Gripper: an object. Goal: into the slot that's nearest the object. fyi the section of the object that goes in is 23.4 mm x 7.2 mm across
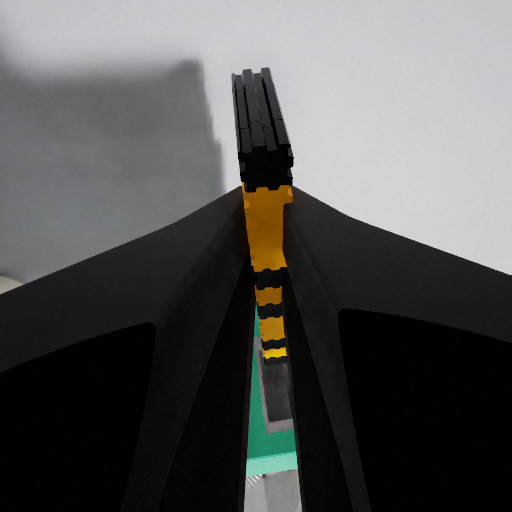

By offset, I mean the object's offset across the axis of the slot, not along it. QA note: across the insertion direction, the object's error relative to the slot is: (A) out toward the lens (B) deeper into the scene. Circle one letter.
B
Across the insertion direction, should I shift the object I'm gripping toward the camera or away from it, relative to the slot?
I should shift it toward the camera.
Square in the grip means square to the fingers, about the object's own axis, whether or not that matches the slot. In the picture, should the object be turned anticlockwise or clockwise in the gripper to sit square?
clockwise
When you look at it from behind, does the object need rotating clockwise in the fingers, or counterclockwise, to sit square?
clockwise
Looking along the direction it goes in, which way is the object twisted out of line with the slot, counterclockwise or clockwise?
It's twisted 2° clockwise out of line.
